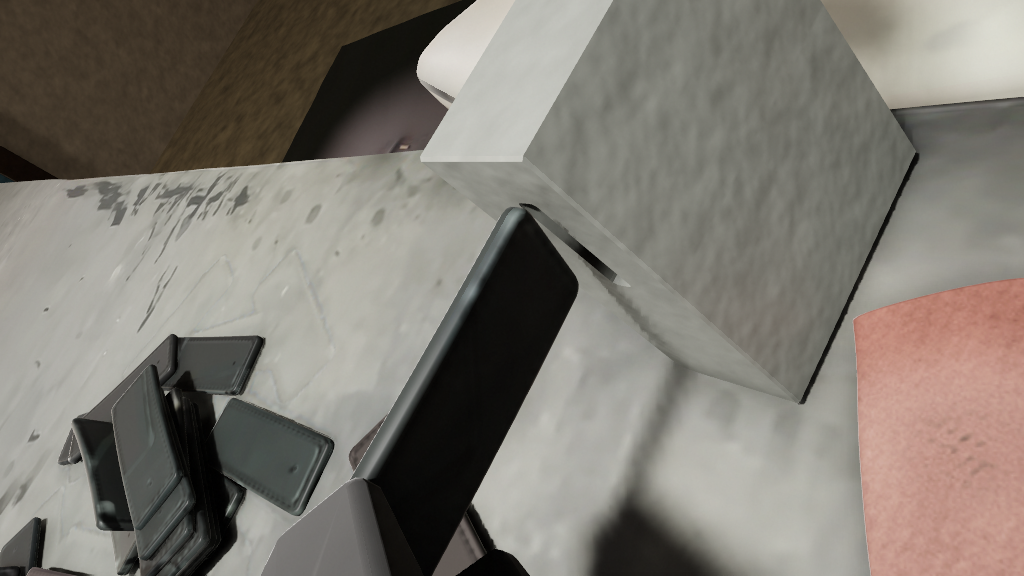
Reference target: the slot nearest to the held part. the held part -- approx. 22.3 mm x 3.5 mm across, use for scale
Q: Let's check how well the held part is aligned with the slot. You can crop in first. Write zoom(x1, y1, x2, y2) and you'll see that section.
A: zoom(280, 20, 770, 510)
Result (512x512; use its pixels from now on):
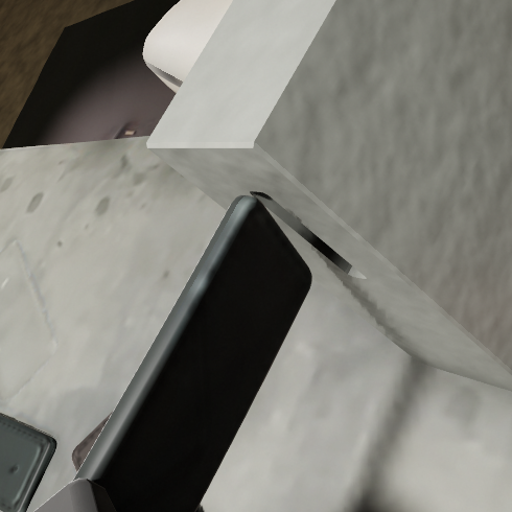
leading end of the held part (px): (281,234)
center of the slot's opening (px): (310,237)
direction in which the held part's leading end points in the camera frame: [0.47, -0.84, 0.27]
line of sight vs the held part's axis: 70 deg
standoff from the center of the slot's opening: 3 mm
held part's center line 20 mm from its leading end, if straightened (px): (209,363)
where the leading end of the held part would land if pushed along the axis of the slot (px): (290,216)
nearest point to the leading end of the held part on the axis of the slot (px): (301,254)
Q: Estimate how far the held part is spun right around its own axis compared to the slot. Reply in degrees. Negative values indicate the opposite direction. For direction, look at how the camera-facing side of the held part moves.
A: 19
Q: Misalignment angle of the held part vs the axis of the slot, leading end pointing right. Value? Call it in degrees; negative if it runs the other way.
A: 0
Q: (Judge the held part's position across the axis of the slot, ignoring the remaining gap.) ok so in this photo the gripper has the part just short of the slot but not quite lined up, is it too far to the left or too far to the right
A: too far to the left
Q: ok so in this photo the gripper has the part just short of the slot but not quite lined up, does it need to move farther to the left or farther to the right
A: farther to the right
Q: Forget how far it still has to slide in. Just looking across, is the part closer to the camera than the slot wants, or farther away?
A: closer
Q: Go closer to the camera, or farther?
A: Farther.
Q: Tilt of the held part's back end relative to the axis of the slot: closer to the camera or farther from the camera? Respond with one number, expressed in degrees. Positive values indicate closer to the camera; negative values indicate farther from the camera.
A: 5
